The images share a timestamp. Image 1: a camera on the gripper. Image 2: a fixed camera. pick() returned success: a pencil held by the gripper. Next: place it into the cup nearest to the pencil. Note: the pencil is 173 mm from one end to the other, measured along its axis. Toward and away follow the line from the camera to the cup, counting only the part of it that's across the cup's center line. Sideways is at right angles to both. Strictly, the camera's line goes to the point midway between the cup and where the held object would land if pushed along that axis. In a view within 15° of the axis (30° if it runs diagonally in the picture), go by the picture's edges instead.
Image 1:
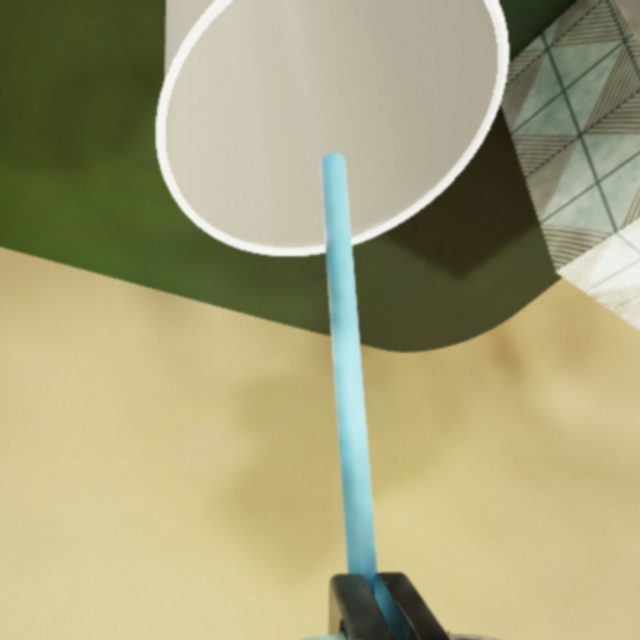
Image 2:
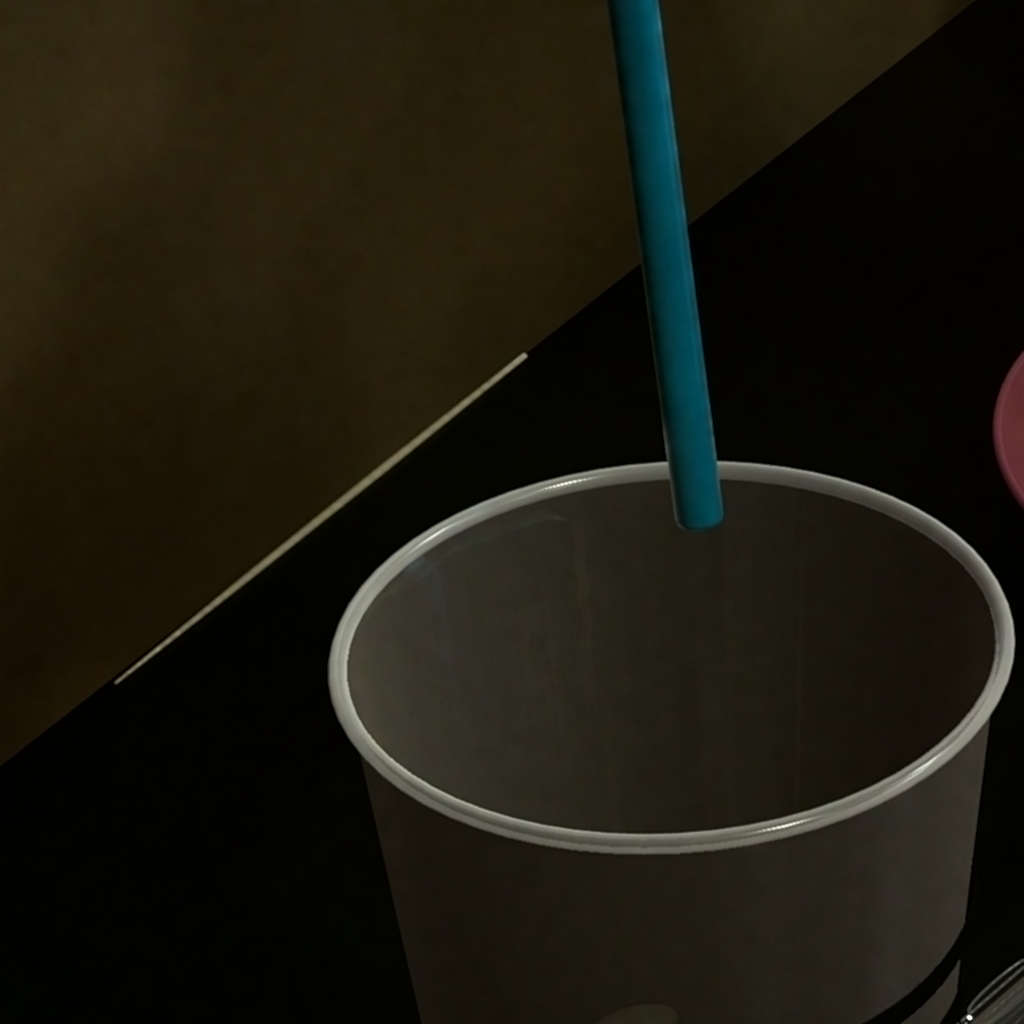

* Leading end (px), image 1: [332, 160]
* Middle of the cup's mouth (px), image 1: [327, 129]
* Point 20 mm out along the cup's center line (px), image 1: [339, 182]
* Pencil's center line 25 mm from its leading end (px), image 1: [337, 237]
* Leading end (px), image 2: [700, 523]
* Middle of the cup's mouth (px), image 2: [669, 636]
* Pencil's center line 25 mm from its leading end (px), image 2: [679, 361]
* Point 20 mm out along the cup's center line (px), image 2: [661, 517]
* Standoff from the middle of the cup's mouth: 17 mm
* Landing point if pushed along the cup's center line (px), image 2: [706, 626]
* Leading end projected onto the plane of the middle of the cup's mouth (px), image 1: [321, 114]
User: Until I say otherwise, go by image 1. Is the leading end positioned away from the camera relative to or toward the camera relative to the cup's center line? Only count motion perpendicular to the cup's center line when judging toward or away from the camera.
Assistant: Toward
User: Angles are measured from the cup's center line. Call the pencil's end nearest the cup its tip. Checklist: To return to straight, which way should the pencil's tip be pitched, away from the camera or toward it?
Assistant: The tip should be pitched 2.1° away from the camera.
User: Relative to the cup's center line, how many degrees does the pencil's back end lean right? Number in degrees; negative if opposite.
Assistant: -6.6
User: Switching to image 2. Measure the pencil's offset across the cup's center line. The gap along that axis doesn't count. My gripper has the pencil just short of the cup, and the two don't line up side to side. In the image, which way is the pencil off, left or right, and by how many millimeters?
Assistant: Right, 5 mm
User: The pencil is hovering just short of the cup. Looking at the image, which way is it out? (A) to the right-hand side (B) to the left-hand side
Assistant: A
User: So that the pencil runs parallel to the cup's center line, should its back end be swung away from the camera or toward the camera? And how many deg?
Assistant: Toward, 6.0°
